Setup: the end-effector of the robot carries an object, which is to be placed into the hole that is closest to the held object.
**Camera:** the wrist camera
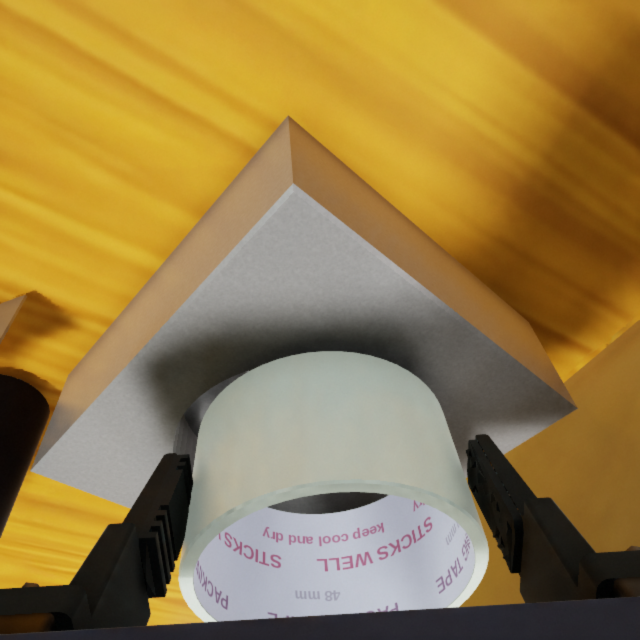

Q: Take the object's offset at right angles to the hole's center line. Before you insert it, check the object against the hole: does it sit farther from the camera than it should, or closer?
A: Closer
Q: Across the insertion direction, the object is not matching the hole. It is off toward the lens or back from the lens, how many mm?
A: Toward the lens, 9.1 mm.
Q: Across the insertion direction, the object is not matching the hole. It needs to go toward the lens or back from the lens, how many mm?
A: Back from the lens, 9.1 mm.
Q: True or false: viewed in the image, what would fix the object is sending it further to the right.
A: False
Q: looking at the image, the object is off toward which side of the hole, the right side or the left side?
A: the right side
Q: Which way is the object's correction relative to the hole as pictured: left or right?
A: Left
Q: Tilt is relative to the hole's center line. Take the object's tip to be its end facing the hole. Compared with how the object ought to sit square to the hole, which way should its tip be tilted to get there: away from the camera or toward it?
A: Toward it
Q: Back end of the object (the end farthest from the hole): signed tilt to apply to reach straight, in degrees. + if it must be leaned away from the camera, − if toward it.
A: 3°
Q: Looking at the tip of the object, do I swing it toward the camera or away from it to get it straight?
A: Toward
